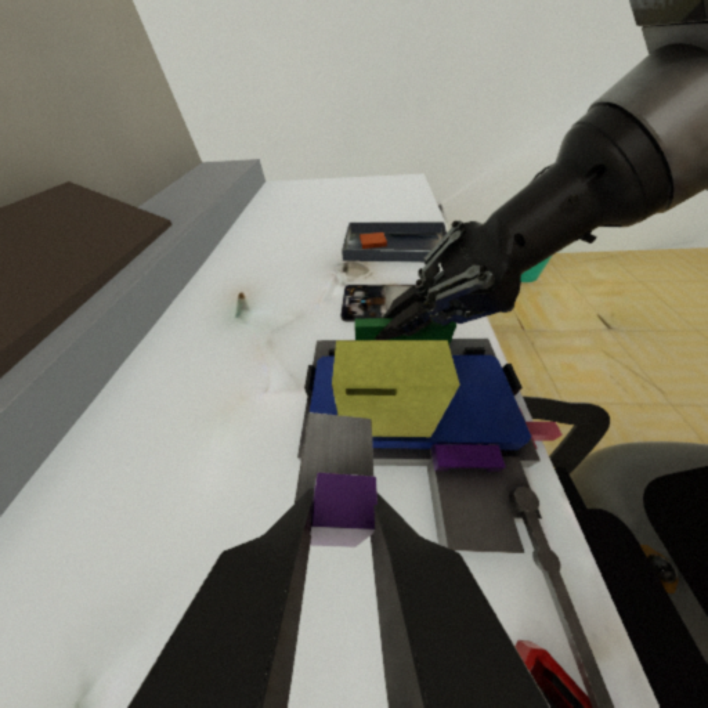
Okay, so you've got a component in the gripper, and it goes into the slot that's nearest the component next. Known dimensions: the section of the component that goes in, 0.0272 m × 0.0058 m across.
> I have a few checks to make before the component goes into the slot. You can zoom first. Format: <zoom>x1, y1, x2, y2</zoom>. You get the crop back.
<zoom>140, 260, 470, 590</zoom>
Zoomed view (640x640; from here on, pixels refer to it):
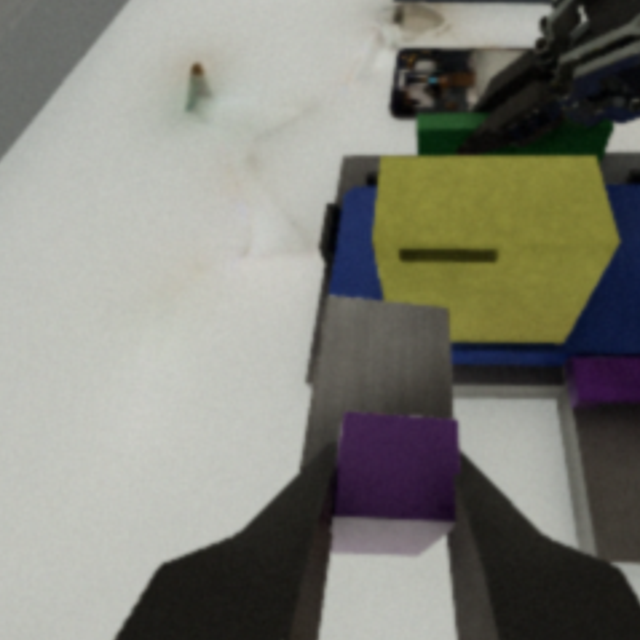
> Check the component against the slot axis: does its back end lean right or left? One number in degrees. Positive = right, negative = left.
1
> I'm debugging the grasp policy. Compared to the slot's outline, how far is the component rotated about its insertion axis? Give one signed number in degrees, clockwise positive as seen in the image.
12°
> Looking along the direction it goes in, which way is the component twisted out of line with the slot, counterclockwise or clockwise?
It's twisted 12° clockwise out of line.
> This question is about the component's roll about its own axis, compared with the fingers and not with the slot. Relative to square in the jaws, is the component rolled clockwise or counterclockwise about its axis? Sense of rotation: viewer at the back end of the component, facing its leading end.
Clockwise
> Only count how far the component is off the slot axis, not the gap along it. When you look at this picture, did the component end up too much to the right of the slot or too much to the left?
left
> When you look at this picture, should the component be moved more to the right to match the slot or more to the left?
right
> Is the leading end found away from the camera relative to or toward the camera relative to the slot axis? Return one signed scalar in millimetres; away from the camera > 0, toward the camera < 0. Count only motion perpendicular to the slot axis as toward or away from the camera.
-20
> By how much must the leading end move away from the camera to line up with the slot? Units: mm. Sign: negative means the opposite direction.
20
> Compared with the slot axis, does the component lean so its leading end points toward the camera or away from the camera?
Away
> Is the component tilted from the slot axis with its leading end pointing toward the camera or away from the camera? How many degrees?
Away, 6 degrees
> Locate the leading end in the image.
[387, 306]
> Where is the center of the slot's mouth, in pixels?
[448, 255]
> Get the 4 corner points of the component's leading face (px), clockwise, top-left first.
[327, 293], [449, 305], [443, 318], [326, 307]
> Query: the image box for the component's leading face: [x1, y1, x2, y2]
[326, 293, 449, 318]
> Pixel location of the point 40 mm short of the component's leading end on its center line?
[375, 522]
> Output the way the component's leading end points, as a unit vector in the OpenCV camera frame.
[0.01, -0.71, 0.70]
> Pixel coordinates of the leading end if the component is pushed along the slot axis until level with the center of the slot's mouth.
[393, 215]
